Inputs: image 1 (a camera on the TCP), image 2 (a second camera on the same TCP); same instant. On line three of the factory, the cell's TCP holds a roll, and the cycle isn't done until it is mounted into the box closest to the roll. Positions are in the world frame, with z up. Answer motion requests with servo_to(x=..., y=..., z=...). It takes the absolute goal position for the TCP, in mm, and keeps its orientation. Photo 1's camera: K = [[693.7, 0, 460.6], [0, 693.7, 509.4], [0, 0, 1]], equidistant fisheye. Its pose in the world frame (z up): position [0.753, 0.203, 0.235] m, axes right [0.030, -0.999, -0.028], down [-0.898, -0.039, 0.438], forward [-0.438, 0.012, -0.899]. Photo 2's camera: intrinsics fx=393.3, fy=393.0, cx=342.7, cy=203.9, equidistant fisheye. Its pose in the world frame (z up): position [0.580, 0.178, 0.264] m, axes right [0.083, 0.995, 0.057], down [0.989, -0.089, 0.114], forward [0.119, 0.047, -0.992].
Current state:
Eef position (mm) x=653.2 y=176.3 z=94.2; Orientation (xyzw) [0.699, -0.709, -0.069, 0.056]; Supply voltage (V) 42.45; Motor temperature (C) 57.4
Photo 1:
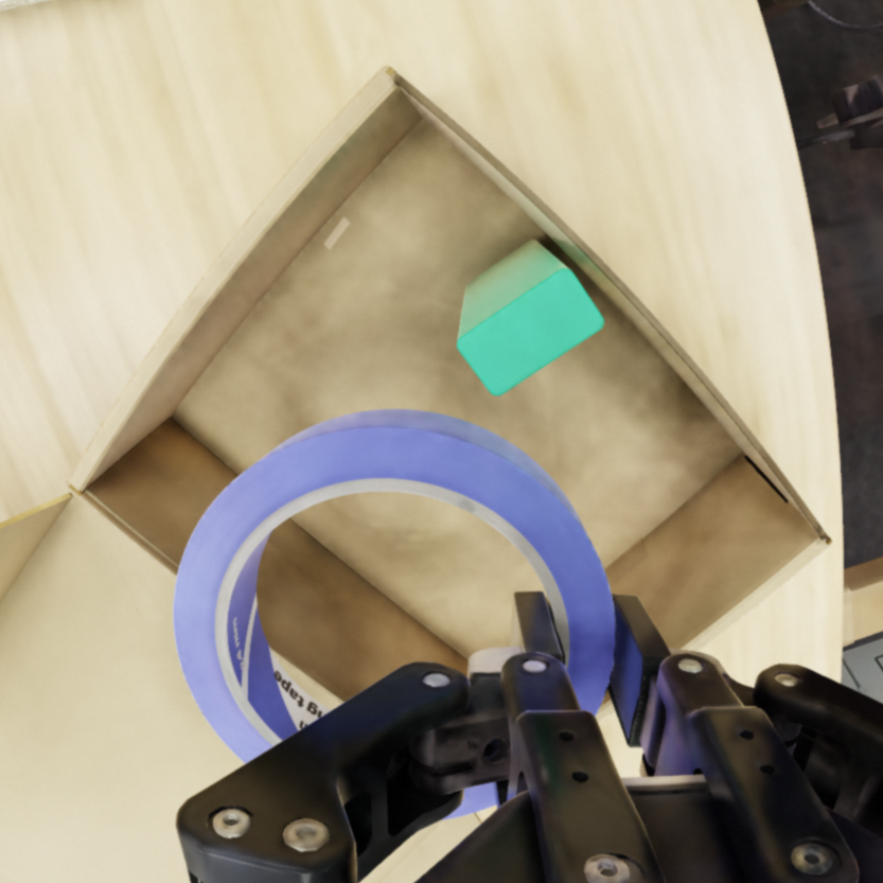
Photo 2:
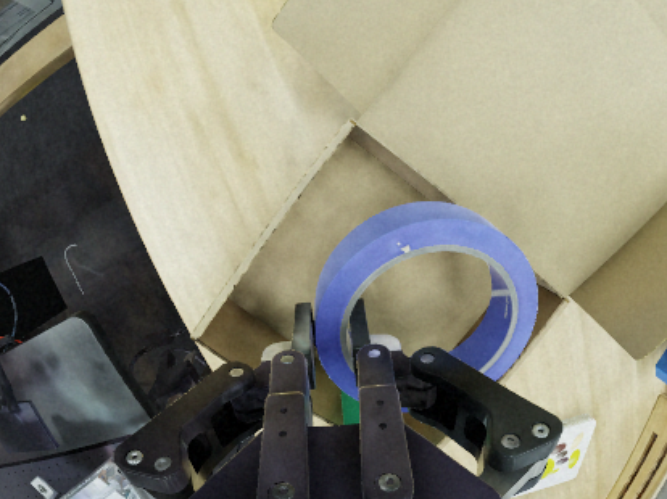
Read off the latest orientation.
[0.699, -0.709, -0.069, 0.056]
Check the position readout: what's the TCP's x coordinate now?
653.2
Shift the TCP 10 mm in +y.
servo_to(x=653.2, y=186.3, z=94.2)
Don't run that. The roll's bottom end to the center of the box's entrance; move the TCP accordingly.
servo_to(x=672.7, y=165.5, z=77.6)
